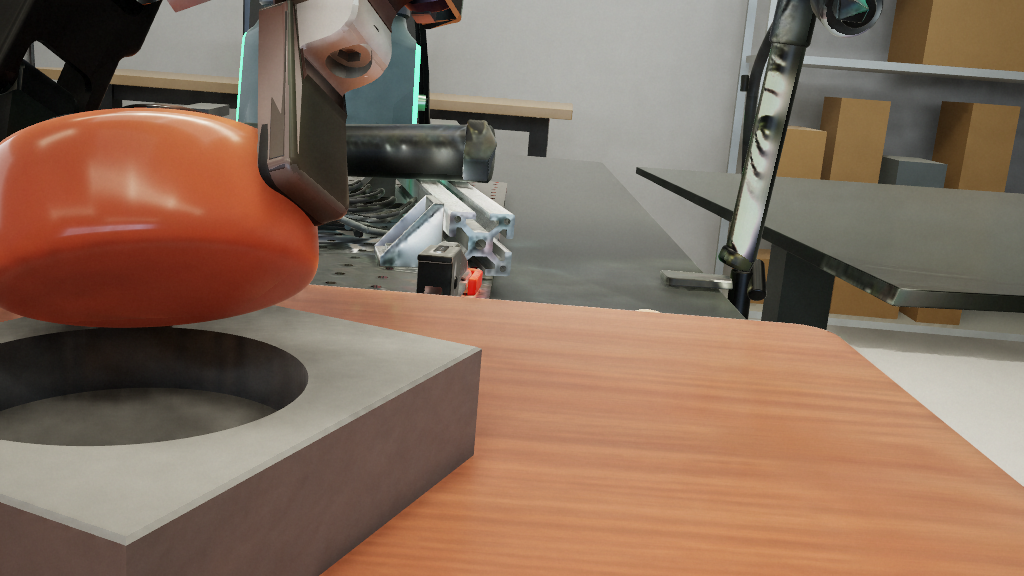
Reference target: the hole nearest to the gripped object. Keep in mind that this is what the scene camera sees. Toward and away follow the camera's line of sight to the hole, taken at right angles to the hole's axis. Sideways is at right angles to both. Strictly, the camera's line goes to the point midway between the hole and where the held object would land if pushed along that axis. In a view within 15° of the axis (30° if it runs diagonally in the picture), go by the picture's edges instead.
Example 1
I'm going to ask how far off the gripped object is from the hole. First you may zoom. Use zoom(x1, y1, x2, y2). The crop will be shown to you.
zoom(0, 0, 570, 570)
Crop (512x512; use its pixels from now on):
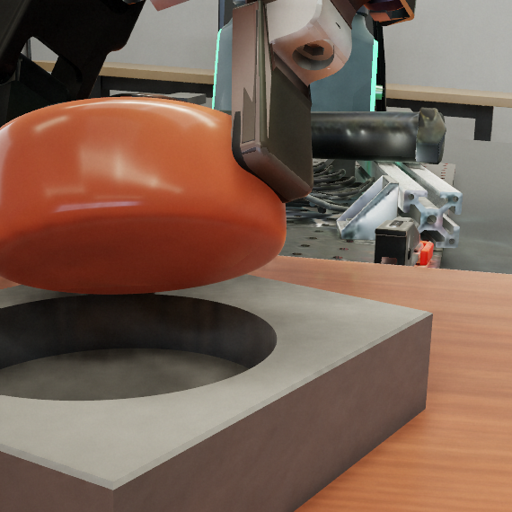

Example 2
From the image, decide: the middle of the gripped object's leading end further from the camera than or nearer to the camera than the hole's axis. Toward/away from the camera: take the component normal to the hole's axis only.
Further

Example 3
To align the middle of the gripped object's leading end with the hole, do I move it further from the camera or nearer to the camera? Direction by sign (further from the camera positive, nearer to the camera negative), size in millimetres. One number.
-3.2

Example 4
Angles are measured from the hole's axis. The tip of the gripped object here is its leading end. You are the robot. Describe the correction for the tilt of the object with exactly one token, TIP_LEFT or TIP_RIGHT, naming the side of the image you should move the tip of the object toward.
TIP_LEFT

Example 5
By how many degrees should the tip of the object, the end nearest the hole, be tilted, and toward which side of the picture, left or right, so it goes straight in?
2.4° to the left

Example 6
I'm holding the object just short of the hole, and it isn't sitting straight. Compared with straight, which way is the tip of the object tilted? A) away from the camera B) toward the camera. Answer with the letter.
B

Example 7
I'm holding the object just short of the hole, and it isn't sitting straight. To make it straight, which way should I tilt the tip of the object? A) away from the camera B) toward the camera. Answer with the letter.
A

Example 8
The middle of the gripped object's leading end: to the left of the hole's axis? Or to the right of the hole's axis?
Right

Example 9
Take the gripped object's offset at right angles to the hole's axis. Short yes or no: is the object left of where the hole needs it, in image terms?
No
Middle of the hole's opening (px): (114, 337)
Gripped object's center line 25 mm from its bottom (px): (135, 149)
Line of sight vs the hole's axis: 71.2 deg
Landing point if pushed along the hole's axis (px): (142, 331)
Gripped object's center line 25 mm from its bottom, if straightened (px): (141, 139)
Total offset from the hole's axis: 6.2 mm
